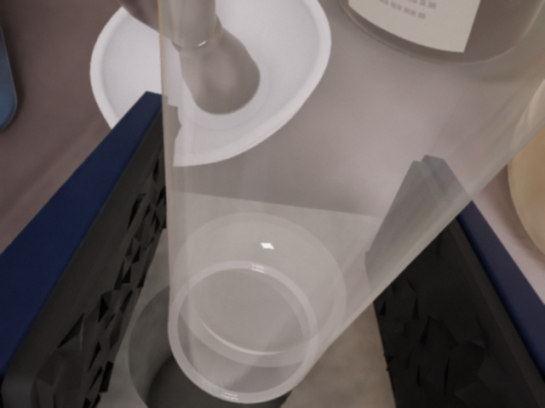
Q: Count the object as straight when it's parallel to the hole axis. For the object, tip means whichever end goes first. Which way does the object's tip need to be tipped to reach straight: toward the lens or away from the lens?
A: Toward the lens, by 2°.

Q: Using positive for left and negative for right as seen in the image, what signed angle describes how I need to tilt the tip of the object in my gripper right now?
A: -7°

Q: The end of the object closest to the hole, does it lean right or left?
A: It leans left.

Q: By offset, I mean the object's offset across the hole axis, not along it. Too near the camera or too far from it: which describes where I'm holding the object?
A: Too far from it.

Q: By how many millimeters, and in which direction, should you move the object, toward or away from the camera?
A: 2.4 mm toward the camera

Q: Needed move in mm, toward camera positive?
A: 2.4 mm

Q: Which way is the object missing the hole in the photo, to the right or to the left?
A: It's missing it to the right.

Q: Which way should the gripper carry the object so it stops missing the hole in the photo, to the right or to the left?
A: It should carry it to the left.

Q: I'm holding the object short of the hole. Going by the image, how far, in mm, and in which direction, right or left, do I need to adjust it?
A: 5.7 mm, left
